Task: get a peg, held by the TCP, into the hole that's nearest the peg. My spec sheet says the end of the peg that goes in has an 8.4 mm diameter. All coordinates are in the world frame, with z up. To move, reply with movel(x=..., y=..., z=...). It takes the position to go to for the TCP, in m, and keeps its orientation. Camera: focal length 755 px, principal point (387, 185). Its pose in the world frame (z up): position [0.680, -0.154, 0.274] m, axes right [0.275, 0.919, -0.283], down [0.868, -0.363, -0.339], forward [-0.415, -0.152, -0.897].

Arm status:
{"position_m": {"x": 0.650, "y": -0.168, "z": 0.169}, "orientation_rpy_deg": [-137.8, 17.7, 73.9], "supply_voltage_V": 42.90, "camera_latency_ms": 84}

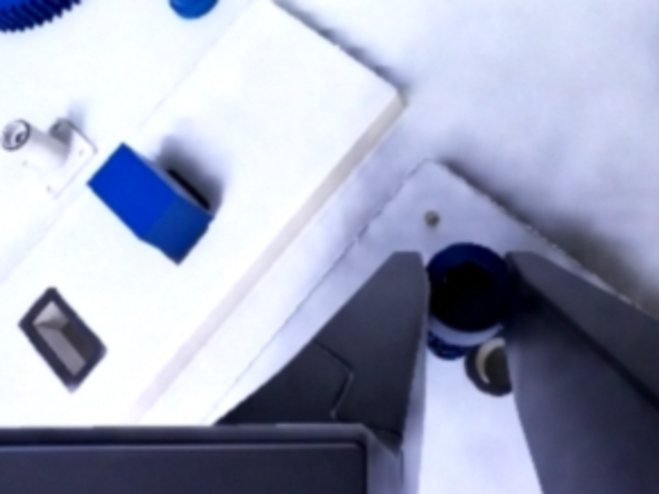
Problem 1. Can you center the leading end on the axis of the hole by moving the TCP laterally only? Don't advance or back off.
movel(x=0.653, y=-0.163, z=0.169)
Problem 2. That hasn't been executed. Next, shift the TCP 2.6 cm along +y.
movel(x=0.650, y=-0.142, z=0.169)
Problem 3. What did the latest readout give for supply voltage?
42.90 V
